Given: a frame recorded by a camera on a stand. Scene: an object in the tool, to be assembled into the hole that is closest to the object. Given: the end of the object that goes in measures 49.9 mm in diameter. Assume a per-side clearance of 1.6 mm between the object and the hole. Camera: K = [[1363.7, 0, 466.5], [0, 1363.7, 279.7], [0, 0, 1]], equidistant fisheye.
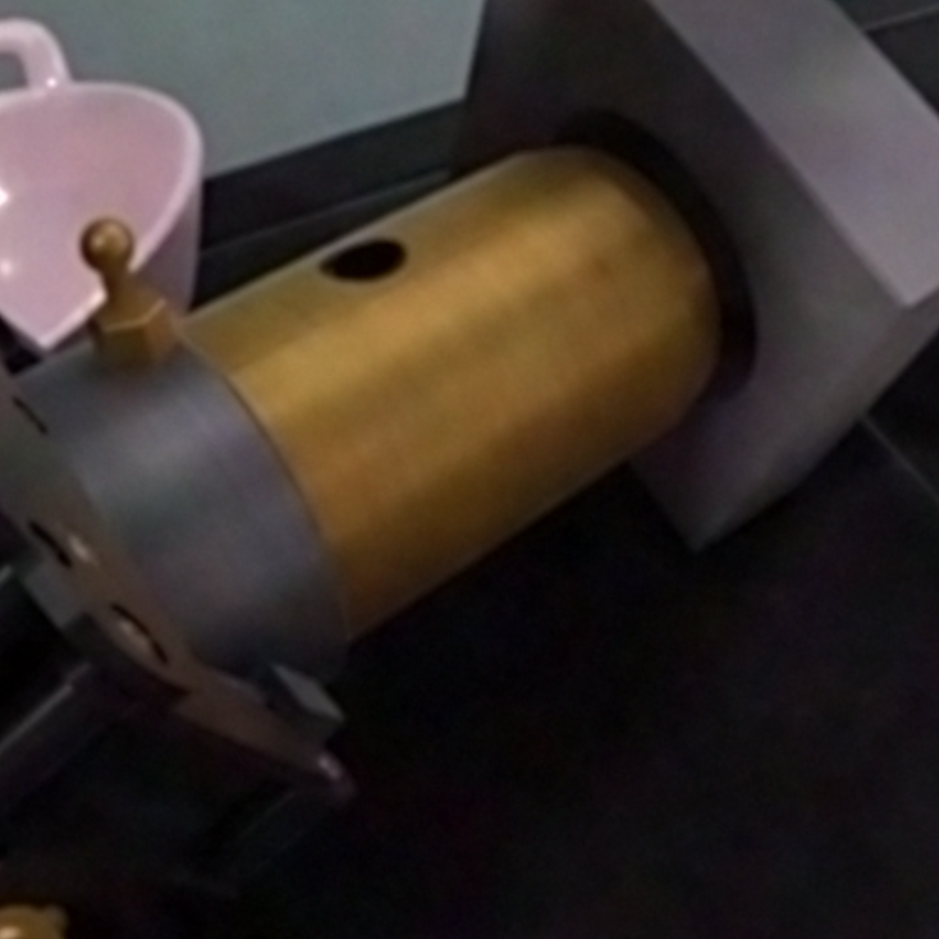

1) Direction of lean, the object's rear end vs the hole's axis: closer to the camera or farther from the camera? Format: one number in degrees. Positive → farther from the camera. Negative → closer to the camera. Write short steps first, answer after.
If it were straight, the object would be seen about 63° from end-on
It's seen about 53° from end-on
Its rear end leans 63 - 53 = 10° closer to the camera, so its leading end points farther from the camera
So: -10

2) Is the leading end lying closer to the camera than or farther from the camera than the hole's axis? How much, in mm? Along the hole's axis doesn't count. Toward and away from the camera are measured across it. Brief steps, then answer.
Leading end at (612, 279), hole at (645, 259)
Gap along the axis ≈ 5.0 mm
Pushed straight in, it lands at (635, 266)
Its miss has a component of 12.5 px farther from the camera
Scale that way ≈ 2.88 px/mm
Offset = 12.5 / 2.88 = 4.3 mm
So: farther, 4.3 mm
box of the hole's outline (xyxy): [547, 107, 757, 404]
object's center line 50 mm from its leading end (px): (370, 420)
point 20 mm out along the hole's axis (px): (546, 314)
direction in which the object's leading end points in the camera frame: [0.75, -0.40, 0.52]
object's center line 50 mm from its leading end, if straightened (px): (349, 424)
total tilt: 10 deg
